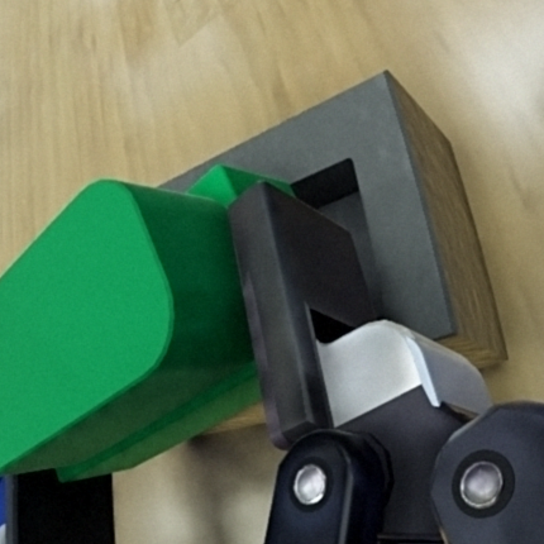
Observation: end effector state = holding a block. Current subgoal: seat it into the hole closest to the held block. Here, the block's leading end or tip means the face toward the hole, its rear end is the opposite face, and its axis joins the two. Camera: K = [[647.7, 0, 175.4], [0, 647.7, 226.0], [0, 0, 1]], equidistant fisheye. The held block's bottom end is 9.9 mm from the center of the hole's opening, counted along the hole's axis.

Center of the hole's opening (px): (231, 283)
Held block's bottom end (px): (200, 341)
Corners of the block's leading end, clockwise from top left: (84, 342), (286, 179), (367, 336), (129, 470)
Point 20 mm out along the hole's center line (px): (167, 259)
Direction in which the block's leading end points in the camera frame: [0.68, 0.09, 0.72]
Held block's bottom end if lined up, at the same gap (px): (201, 272)
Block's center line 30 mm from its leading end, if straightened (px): (80, 310)
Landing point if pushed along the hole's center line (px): (232, 349)

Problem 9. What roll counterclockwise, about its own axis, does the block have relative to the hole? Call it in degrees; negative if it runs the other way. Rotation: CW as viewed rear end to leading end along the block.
13.0

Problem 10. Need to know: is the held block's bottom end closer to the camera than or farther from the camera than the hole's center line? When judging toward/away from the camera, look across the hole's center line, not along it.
Closer

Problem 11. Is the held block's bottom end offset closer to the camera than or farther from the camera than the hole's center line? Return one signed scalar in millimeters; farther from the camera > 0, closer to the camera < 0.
-5

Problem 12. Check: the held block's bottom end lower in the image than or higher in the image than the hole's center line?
Lower

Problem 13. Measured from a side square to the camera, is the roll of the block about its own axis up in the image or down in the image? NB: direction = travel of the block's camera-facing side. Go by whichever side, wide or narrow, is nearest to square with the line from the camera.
Up

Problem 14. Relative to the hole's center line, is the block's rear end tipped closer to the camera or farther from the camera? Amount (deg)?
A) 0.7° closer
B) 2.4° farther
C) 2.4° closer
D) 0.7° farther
C

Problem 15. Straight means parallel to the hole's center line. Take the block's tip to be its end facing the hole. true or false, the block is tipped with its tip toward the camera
false

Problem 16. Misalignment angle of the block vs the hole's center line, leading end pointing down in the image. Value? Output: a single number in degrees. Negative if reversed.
-11.1

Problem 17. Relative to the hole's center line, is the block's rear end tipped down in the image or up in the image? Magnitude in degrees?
Down, 11.1°
